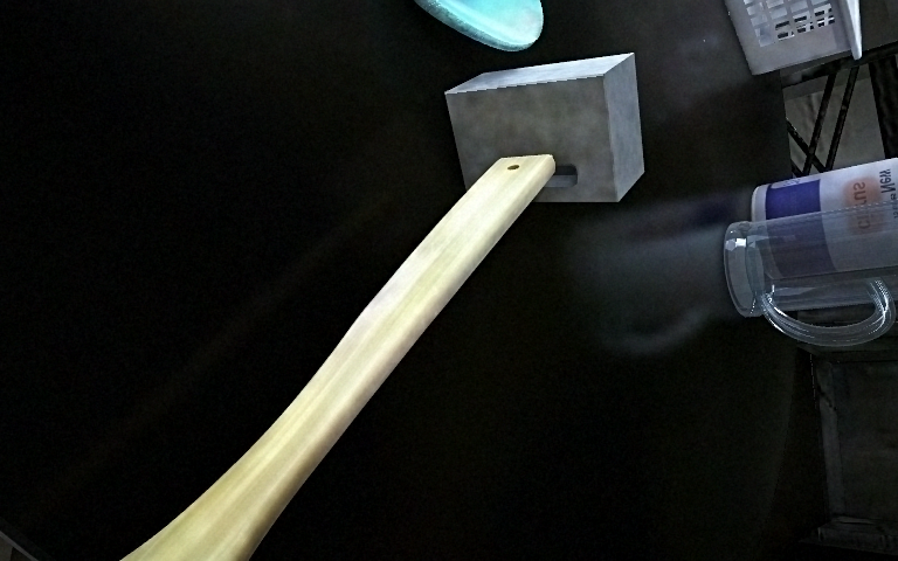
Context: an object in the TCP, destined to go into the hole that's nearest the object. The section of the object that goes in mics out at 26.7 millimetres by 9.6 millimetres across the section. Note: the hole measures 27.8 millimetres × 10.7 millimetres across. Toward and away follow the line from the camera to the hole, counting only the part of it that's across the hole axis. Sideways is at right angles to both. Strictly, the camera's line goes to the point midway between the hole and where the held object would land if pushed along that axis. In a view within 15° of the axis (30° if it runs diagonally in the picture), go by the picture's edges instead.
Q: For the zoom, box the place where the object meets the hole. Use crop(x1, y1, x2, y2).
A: crop(390, 50, 670, 330)
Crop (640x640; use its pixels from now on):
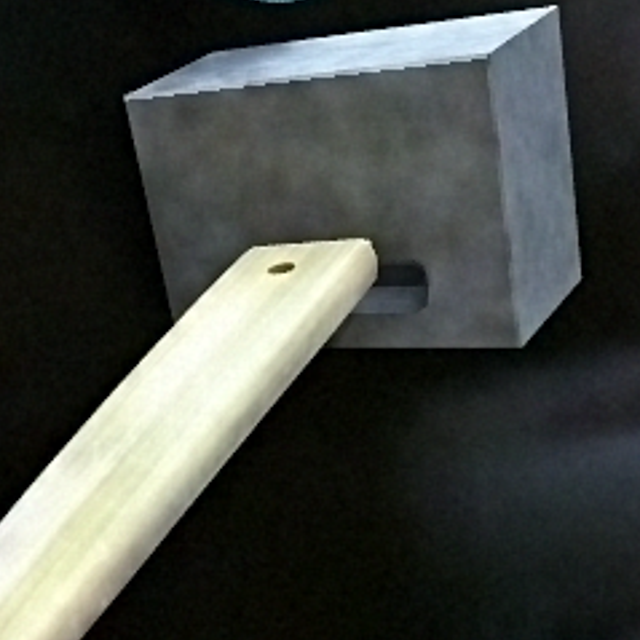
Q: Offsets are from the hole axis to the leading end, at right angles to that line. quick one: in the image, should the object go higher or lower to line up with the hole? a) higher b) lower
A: b
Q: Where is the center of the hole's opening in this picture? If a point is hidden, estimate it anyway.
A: x=360, y=287
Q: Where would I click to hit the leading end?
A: x=313, y=261
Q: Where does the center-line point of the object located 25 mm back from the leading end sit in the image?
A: x=260, y=325
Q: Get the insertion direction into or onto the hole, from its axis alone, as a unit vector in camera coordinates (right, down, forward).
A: [0.53, -0.48, 0.70]
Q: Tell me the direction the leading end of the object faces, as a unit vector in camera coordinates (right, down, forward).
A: [0.46, -0.57, 0.68]
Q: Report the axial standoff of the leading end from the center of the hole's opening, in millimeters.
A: 9.6
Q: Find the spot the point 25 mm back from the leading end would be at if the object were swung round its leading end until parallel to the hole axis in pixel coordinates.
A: x=250, y=310
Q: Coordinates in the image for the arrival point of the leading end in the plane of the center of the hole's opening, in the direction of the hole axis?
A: x=335, y=243
